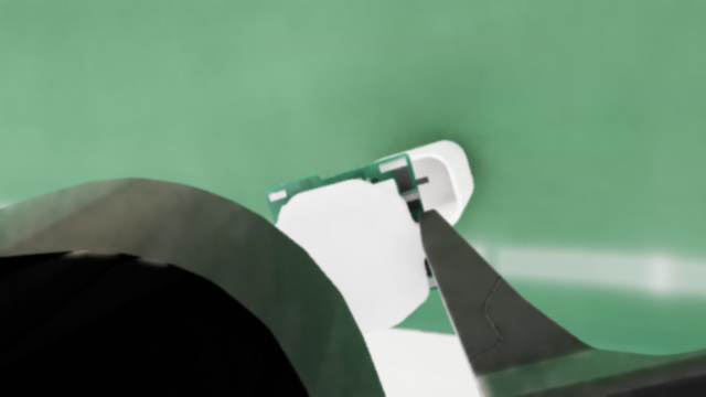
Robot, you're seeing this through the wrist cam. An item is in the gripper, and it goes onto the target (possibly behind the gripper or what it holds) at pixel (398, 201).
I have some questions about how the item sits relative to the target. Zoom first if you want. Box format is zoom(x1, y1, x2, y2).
zoom(230, 20, 600, 390)
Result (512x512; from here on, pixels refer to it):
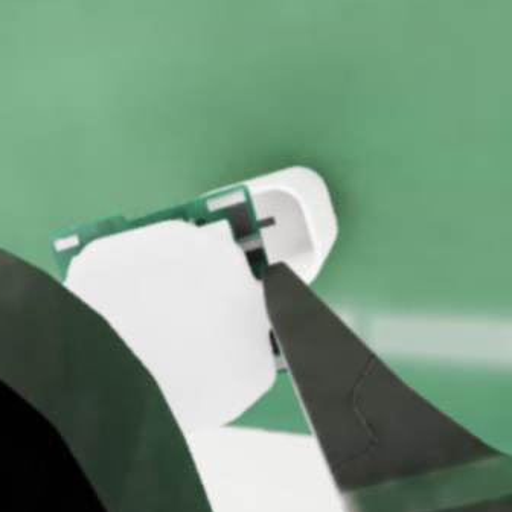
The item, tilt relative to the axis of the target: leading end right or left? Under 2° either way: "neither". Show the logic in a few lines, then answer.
Leading end at (176, 308)
10 mm back along its center line: (172, 331)
If it were straight, that would be at (159, 324)
The difference has a component of 12.9 px right
At about 5.8 px/mm, that's 12.9 / 5.8 = 2.2 mm
Its tail end leans asin(2.2 / 10) = 13° that way, so its leading end points left
Final answer: Left
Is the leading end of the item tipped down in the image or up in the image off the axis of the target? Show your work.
Leading end at (176, 308)
10 mm back along its center line: (172, 331)
If it were straight, that would be at (159, 324)
The difference has a component of 6.6 px down in the image
At about 5.79 px/mm, that's 6.6 / 5.79 = 1.1 mm
Its tail end leans asin(1.1 / 10) = 6° that way, so its leading end points up in the image
Final answer: Up
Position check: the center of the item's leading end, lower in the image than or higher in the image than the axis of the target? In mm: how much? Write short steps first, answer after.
Leading end at (176, 308), target at (232, 250)
Gap along the axis ≈ 60.8 mm
Pushed straight on, it lands at (245, 243)
Its miss has a component of 8.1 px up in the image
Scale that way ≈ 3.9 px/mm
Offset = 8.1 / 3.9 = 2.1 mm
Final answer: Higher, 2.1 mm
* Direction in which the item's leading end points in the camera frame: [0.07, -0.31, 0.95]
